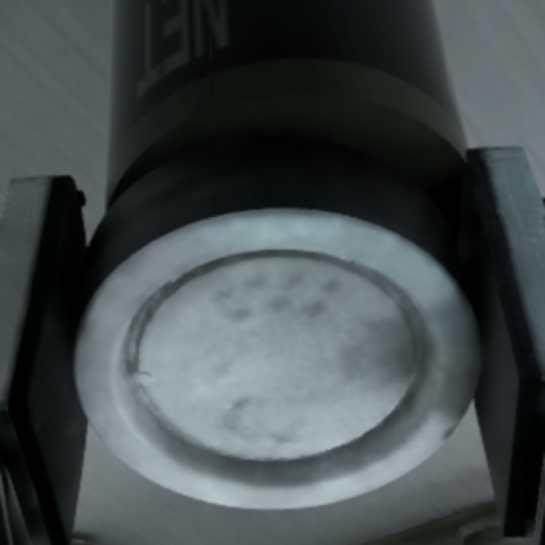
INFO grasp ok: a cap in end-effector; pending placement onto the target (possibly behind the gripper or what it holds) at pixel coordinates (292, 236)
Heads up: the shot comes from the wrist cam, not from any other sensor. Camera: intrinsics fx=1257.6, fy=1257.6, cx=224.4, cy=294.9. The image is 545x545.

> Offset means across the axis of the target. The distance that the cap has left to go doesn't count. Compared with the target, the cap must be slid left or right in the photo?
Right
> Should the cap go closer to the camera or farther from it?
Closer
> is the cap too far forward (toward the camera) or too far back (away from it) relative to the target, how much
too far back, 3 mm
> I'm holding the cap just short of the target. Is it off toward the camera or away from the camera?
It's off away from the camera.
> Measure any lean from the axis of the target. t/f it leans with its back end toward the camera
true
